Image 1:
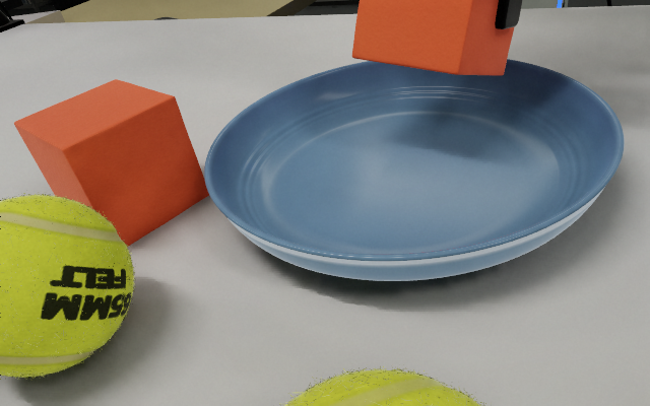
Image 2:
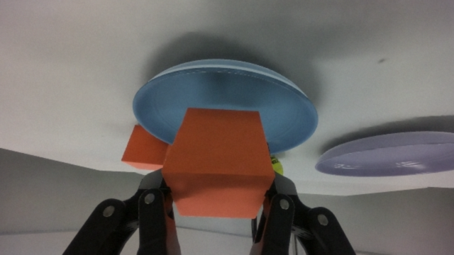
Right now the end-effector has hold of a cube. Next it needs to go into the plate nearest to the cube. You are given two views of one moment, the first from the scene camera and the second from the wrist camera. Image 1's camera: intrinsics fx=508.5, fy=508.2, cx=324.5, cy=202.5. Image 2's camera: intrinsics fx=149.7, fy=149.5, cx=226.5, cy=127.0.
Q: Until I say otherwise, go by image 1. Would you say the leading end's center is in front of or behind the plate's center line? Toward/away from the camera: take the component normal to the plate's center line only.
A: Behind

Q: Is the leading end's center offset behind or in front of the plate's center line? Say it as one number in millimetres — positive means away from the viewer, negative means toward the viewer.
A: 30.4

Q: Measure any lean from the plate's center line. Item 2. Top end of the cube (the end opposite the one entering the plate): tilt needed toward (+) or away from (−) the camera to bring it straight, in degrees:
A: 18°

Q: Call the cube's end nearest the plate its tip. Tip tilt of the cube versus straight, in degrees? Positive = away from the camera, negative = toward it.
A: -18°

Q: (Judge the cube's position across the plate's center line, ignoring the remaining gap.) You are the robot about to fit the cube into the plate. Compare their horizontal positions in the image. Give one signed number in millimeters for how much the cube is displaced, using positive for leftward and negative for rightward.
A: -17.3 mm

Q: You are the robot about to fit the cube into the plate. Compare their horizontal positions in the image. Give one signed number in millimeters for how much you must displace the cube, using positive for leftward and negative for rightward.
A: +17.3 mm

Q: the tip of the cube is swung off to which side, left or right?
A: left

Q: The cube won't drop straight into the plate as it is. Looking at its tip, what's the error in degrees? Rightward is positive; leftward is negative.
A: -13°
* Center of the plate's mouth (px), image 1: [398, 125]
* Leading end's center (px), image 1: [429, 67]
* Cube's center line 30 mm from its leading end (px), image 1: [440, 7]
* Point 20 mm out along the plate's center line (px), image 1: [395, 88]
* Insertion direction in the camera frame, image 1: [0.15, 0.81, 0.57]
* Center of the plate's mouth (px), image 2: [224, 134]
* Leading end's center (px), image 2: [222, 135]
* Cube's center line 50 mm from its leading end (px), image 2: [219, 184]
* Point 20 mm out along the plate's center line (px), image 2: [222, 150]
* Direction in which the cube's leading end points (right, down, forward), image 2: [0.02, -0.65, 0.76]
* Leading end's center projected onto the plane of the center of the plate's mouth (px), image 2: [223, 120]
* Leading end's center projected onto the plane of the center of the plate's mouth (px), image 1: [430, 97]

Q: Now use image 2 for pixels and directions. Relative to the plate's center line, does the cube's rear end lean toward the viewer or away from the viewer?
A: Toward

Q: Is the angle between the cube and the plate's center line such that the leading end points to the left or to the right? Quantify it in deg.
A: Left, 2 degrees
